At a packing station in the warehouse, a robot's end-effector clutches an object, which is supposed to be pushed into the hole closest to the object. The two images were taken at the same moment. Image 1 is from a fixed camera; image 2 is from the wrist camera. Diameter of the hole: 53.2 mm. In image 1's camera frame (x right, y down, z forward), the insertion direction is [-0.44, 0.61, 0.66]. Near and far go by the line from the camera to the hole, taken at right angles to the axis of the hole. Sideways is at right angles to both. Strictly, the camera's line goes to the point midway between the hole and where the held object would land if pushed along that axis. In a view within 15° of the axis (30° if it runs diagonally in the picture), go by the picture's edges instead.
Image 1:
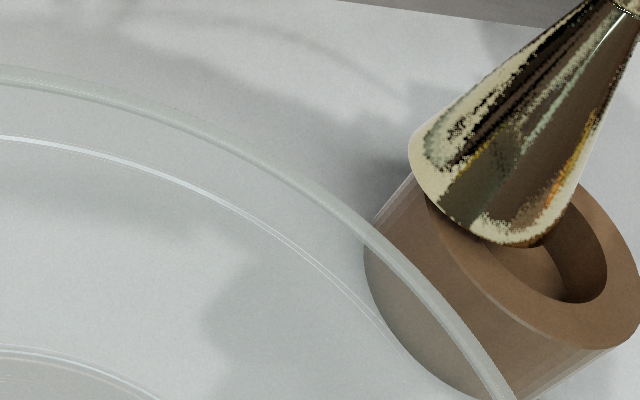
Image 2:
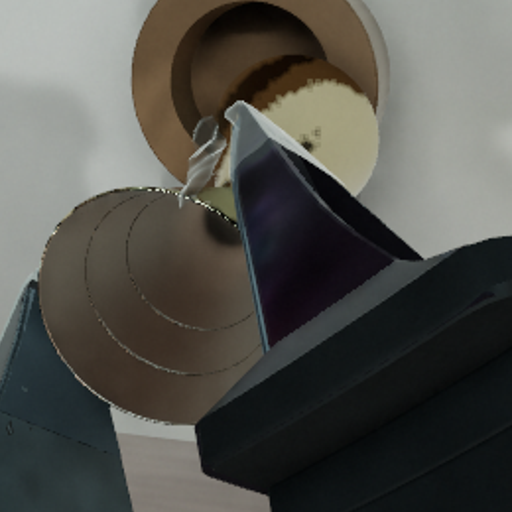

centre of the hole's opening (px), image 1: [537, 228]
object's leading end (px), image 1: [483, 181]
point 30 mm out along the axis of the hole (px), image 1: [605, 166]
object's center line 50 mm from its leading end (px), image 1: [585, 52]
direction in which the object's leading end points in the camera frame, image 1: [-0.38, 0.66, 0.65]
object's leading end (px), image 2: [294, 138]
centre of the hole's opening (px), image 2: [248, 84]
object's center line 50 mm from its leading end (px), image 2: [258, 184]
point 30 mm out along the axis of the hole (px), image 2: [219, 95]
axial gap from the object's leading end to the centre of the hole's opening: 2.9 mm
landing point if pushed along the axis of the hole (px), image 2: [296, 136]
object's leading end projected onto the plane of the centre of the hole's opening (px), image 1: [478, 187]
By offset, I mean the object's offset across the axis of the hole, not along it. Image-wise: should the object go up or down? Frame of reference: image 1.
Down
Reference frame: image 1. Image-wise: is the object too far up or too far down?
Too far up
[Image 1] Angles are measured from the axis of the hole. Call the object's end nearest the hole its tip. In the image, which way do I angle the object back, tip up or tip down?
Tip up
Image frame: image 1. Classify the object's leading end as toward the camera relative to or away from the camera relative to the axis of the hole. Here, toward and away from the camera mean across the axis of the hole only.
toward
